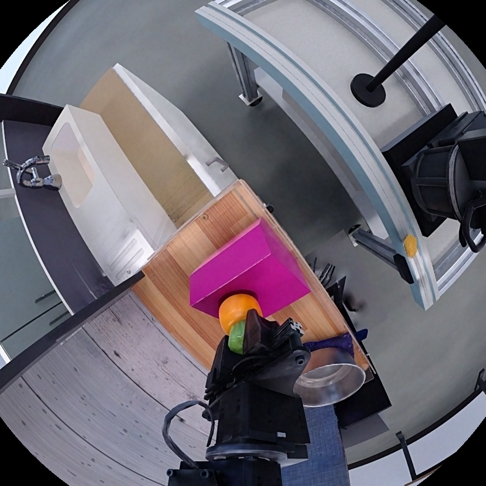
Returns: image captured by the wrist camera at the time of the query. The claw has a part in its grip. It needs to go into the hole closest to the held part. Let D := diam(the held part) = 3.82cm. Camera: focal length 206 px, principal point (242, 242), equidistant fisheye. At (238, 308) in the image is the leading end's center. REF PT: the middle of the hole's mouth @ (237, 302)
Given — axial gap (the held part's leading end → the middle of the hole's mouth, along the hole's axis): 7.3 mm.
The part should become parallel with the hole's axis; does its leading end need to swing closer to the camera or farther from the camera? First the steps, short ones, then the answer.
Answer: Leading end at (238, 308)
20 mm back along its center line: (242, 324)
If it were straight, that would be at (242, 327)
The difference has a component of 2.5 px closer to the camera
At about 0.5 px/mm, that's 2.5 / 0.5 = 5.0 mm
Its rear end leans asin(5.0 / 20) = 14° that way, so its leading end points farther from the camera
So: Closer
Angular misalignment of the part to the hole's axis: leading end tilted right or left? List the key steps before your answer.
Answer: Leading end at (238, 308)
20 mm back along its center line: (242, 324)
If it were straight, that would be at (242, 327)
The difference has a component of 1.1 px right
At about 1.16 px/mm, that's 1.1 / 1.16 = 0.9 mm
Its rear end leans asin(0.9 / 20) = 3° that way, so its leading end points left
So: Left
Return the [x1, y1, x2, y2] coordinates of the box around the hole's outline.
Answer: [217, 289, 258, 312]
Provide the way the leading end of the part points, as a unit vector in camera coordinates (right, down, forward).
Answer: [-0.20, -0.42, 0.89]
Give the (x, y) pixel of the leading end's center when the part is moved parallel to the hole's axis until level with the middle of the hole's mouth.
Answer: (237, 302)
